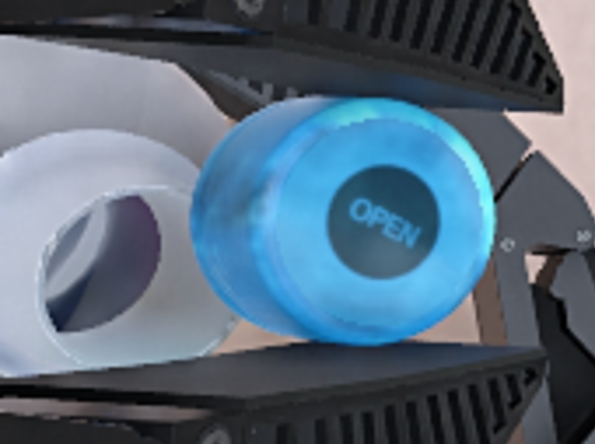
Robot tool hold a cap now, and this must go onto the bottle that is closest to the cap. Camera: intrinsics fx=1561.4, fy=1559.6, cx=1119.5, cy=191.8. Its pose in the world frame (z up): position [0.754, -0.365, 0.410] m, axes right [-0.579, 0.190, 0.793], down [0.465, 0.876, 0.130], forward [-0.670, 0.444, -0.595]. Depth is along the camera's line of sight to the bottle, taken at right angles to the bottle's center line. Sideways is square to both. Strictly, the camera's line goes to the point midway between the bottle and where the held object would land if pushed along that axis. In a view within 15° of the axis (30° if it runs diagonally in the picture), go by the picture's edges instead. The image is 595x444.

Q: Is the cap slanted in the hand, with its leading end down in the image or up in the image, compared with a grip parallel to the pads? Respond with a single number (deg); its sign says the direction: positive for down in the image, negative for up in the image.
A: 0

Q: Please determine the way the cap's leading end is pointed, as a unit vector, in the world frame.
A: [0.03, 0.10, -0.99]

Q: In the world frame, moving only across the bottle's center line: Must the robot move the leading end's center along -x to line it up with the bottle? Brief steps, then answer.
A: Move down in the image ≈ 14.0 mm, along [0.75, 0.66, 0.00]
Move farther from the camera ≈ -14.1 mm, along [-0.66, 0.75, 0.00]
x: 14.0 × 0.75 + -14.1 × -0.66 = 19.8 mm
Final answer: no

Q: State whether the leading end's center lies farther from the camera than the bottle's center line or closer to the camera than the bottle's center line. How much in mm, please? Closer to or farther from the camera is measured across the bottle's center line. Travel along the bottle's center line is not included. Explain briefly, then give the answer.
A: Leading end at (318, 217), bottle at (146, 281)
Gap along the axis ≈ 4.2 mm
Pushed straight on, it lands at (302, 212)
Its miss has a component of 114.6 px farther from the camera
Scale that way ≈ 8.15 px/mm
Offset = 114.6 / 8.15 = 14.1 mm
Final answer: 14.1 mm farther

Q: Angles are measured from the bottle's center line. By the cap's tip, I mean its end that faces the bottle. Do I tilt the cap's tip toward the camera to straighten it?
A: Yes.

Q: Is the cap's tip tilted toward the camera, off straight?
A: No.

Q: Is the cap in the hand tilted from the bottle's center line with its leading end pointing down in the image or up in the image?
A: down

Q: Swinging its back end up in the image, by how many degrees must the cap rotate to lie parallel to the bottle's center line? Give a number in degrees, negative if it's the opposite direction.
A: -5

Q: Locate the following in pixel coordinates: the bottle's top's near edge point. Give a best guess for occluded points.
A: (35, 247)

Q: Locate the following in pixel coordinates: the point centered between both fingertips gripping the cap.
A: (450, 224)

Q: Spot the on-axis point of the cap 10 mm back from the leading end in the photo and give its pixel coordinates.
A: (356, 220)

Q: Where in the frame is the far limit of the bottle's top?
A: (246, 311)

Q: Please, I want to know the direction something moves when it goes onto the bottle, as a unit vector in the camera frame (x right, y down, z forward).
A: [-0.79, -0.13, 0.59]

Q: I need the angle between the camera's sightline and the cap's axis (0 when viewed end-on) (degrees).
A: 25

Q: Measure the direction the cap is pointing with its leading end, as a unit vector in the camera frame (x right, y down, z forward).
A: [-0.79, -0.02, 0.62]
